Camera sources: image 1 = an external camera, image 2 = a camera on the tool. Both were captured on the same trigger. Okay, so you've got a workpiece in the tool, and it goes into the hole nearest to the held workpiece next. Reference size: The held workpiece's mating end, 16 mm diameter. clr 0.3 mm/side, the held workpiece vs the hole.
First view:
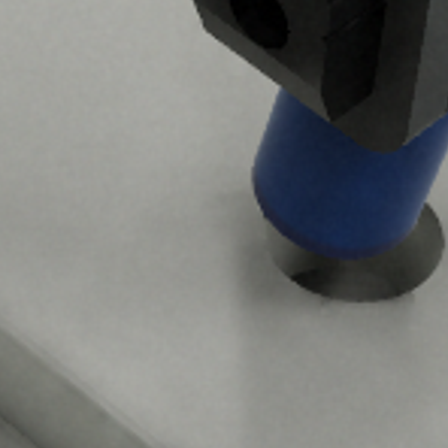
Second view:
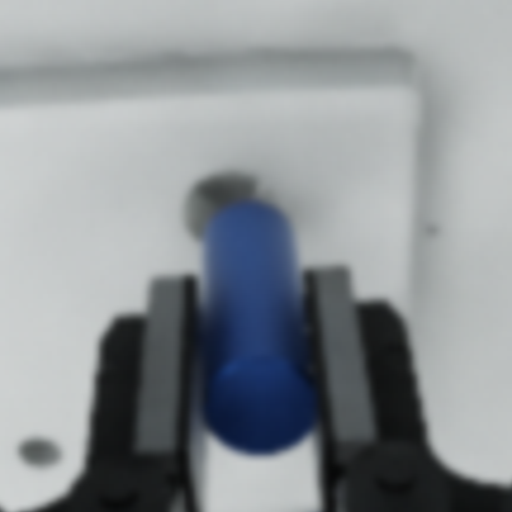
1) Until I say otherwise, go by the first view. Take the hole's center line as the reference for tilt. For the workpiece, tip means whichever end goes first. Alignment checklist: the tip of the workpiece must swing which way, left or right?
right

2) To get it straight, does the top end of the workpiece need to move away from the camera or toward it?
Away

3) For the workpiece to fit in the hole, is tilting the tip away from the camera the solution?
No

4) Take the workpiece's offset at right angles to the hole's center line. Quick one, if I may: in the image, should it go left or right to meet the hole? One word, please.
right

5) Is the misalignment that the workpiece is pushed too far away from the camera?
No
